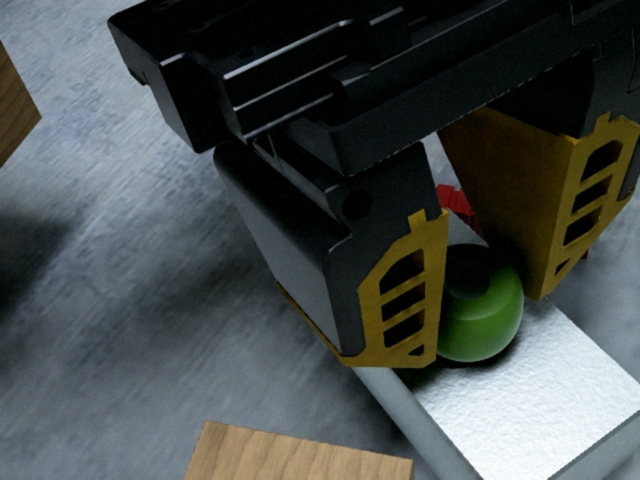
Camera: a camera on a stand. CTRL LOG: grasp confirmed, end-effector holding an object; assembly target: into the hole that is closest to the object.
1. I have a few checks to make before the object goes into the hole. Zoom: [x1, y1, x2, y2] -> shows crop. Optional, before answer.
[330, 200, 600, 470]
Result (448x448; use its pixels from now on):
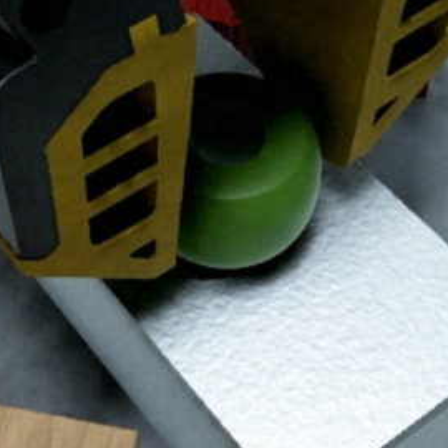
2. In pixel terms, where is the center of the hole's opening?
[201, 196]
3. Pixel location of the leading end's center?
[223, 203]
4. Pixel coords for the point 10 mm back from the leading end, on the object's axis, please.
[225, 169]
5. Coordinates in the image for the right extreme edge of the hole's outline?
[298, 200]
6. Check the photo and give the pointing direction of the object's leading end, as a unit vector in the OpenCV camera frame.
[0.12, 0.61, 0.78]
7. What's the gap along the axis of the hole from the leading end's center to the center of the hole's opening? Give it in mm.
5 mm
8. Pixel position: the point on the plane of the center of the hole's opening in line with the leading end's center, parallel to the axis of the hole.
[222, 218]
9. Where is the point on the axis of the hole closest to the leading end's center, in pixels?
[202, 180]
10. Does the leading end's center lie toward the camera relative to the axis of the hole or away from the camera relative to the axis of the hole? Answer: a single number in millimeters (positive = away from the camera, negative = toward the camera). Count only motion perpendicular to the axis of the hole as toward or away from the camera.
-4
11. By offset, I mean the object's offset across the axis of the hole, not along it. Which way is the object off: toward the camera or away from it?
Toward the camera, 4 mm.
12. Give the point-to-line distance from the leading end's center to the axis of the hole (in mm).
5 mm
